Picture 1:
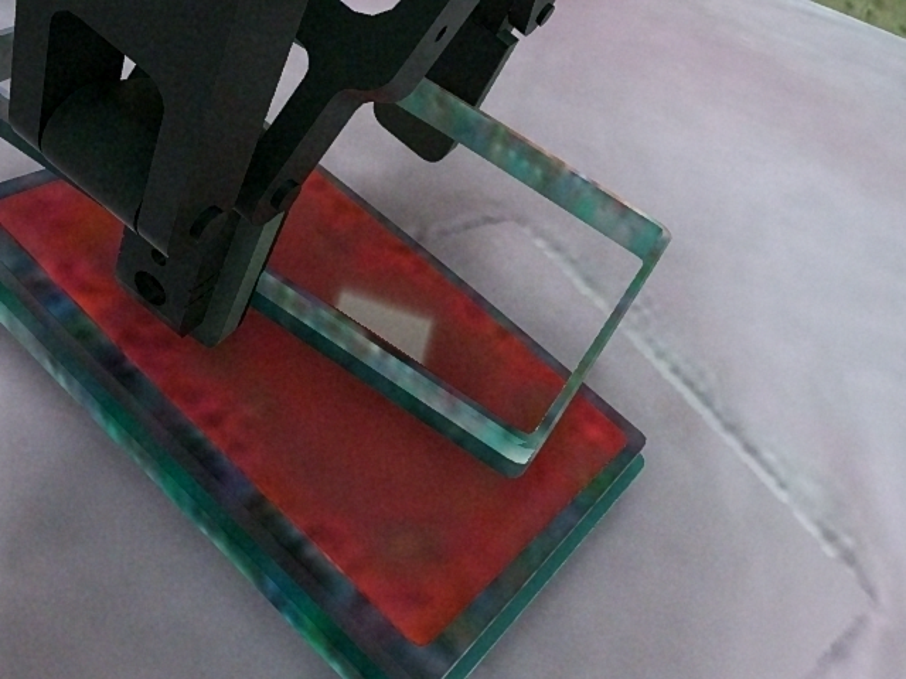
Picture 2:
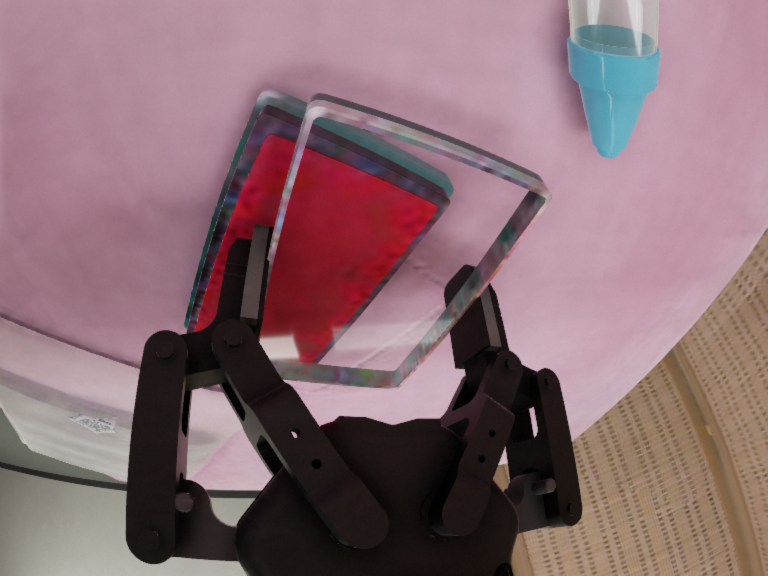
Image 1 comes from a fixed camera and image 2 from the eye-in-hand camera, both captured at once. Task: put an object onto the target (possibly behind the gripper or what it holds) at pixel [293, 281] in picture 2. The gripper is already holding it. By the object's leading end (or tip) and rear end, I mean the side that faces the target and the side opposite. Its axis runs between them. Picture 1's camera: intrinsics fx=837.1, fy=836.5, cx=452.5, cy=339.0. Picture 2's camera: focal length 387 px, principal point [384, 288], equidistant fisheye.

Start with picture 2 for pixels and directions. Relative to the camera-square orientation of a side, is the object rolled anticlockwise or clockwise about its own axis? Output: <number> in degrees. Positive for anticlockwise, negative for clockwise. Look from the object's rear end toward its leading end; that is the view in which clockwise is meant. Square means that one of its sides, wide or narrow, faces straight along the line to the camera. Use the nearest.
-24
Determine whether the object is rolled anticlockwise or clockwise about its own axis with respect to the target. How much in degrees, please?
Anticlockwise, 10°
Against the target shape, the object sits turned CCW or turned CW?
CCW
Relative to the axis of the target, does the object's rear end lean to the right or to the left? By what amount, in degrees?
Left, 1°
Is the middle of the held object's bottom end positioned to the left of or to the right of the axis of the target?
Right
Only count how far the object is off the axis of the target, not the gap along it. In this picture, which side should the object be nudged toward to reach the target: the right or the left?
It should be nudged toward the left.
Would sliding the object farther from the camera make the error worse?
No
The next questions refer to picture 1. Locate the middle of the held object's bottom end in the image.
[335, 186]
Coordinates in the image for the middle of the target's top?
[314, 320]
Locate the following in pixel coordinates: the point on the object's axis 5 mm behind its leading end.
[340, 167]
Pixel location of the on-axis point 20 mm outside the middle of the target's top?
[334, 245]
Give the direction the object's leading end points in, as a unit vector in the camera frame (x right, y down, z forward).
[-0.30, 0.63, 0.72]
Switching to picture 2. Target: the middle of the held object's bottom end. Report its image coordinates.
[370, 282]
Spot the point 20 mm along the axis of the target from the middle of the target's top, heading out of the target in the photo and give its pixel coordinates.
[291, 322]
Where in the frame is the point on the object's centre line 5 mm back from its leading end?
[371, 292]
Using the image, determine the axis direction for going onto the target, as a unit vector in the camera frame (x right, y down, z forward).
[-0.12, -0.75, 0.65]
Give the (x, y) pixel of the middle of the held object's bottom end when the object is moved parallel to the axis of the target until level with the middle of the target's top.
[367, 265]
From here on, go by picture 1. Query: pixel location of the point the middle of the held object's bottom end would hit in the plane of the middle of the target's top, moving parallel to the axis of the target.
[327, 217]
